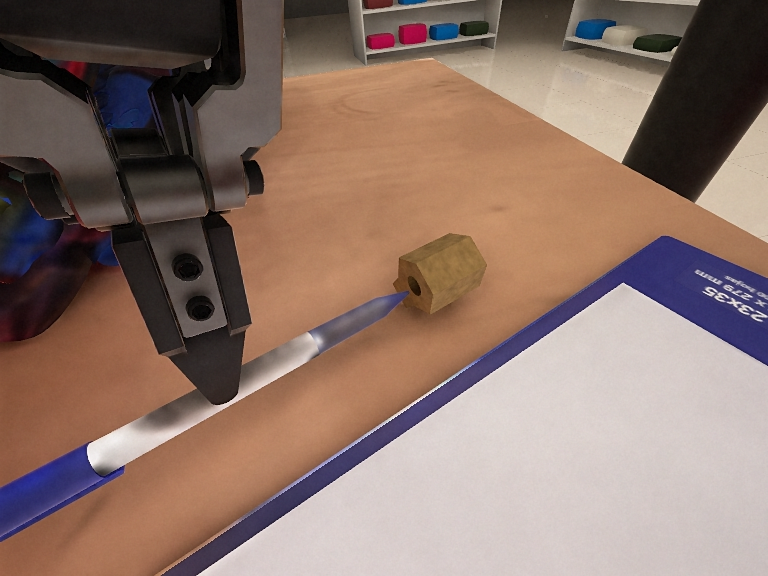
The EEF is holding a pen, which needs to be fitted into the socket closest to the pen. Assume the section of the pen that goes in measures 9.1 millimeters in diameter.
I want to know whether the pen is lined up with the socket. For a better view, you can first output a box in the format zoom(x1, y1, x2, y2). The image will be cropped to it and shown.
zoom(320, 230, 450, 360)
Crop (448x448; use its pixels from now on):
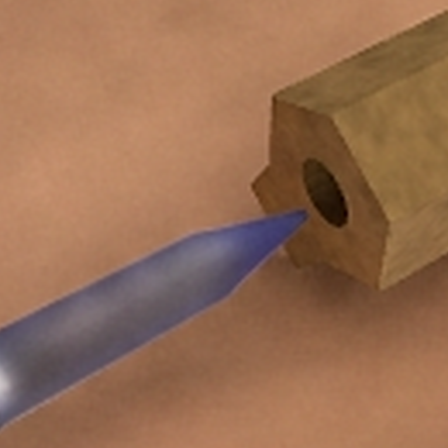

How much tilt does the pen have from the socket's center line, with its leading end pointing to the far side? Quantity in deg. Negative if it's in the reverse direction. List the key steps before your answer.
If it were straight, the pen would be seen about 67° from end-on
It's seen about 59° from end-on
Its rear end leans 67 - 59 = 8° to the near side, so its leading end points to the far side
Answer: 8

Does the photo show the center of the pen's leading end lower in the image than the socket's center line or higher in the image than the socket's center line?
lower

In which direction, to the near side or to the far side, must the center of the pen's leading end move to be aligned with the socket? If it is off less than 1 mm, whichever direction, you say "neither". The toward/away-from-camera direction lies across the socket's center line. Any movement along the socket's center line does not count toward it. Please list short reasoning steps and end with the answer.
Leading end at (305, 214), socket at (324, 192)
Gap along the axis ≈ 5.7 mm
Pushed straight in, it lands at (340, 195)
Its miss has a component of 12.9 px to the near side
Scale that way ≈ 3.17 px/mm
Offset = 12.9 / 3.17 = 4.1 mm
Answer: far side

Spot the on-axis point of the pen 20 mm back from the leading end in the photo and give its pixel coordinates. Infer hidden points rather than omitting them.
(179, 281)

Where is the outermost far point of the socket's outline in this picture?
(310, 200)

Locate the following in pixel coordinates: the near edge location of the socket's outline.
(339, 184)

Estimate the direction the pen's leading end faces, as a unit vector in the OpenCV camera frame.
[0.79, -0.40, 0.46]

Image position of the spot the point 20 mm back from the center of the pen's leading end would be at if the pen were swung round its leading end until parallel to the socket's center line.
(172, 284)

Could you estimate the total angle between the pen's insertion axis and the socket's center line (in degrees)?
8°

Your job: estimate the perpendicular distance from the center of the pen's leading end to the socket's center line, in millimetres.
4.3 mm
